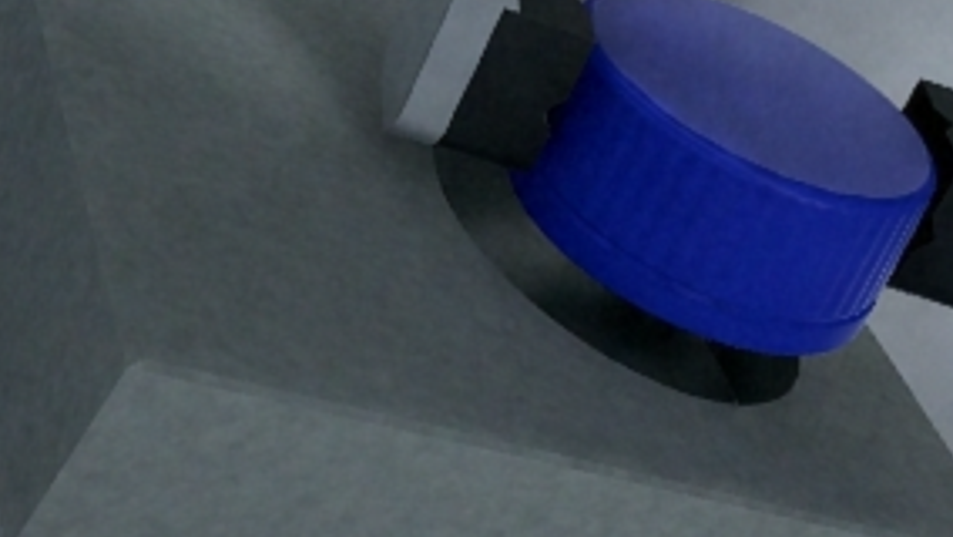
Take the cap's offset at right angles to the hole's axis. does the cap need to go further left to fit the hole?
yes

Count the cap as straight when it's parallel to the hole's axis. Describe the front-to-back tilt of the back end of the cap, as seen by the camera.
Leaning toward the camera

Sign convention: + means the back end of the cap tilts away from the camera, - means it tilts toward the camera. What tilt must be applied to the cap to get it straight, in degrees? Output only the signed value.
+4

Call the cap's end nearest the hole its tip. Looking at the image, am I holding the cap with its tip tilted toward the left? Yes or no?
No

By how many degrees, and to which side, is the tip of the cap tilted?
7° to the right
